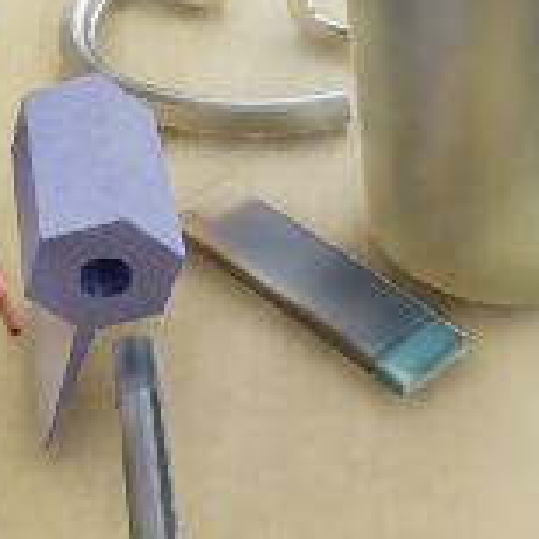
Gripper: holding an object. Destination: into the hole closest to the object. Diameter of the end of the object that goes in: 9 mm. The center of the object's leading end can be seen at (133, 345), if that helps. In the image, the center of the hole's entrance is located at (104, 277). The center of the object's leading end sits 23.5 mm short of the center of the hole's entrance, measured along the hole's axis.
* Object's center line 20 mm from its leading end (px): (142, 423)
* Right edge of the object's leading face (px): (156, 343)
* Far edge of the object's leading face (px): (135, 360)
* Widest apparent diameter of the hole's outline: 58 px
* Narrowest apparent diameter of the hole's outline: 40 px
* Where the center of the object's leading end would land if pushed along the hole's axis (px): (120, 266)
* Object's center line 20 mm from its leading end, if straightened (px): (144, 421)
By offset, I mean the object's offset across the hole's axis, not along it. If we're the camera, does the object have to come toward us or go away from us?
away from us
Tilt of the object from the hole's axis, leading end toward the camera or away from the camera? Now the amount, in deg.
1° toward
